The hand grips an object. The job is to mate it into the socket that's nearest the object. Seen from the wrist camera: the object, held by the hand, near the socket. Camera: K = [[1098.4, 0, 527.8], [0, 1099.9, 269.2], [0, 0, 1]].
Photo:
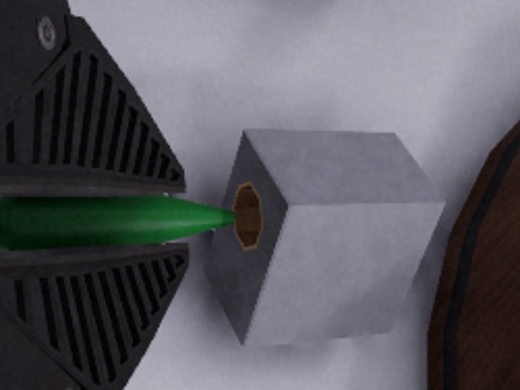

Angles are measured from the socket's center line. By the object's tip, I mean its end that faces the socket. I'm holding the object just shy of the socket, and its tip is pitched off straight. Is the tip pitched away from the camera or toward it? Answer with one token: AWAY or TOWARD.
AWAY

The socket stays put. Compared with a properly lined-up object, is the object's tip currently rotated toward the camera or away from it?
The tip is rotated 8° away from the camera.

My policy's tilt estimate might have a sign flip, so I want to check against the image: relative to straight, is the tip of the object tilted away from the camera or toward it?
The tip is tilted away from the camera.
